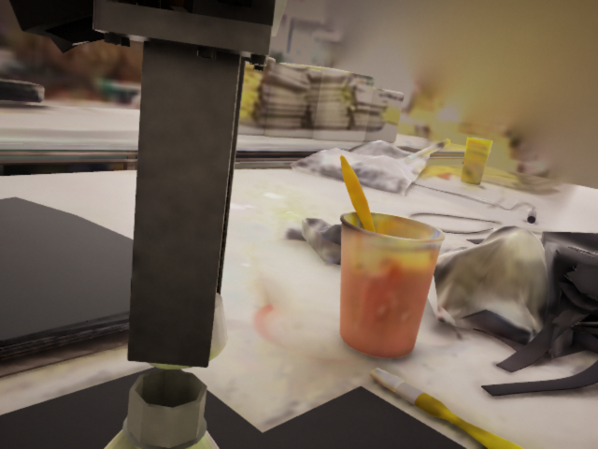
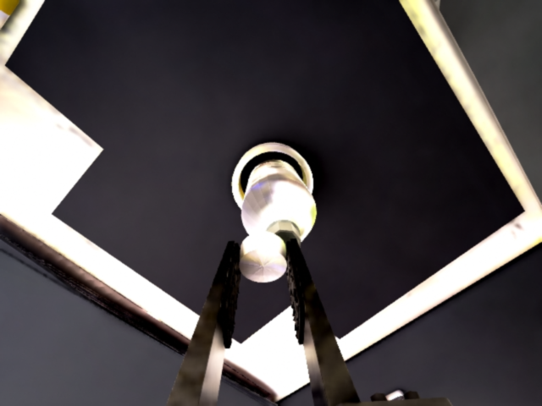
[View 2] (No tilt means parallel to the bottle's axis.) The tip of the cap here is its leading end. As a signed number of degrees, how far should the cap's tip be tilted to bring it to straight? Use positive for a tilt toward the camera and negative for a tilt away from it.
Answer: -12°
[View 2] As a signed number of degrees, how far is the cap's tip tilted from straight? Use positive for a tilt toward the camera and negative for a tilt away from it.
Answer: +12°
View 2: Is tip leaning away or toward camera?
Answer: toward
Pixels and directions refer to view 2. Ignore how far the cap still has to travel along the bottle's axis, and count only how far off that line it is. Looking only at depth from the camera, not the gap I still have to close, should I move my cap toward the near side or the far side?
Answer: Toward the far side.
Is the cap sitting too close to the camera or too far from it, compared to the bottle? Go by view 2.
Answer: Too close
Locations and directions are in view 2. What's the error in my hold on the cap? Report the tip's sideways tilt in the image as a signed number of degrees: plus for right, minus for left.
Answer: 2°
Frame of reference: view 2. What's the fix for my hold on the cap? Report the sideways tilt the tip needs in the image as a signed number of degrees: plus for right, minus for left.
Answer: -2°
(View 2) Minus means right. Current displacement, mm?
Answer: 14 mm
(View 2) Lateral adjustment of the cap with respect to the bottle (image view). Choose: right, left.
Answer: Right
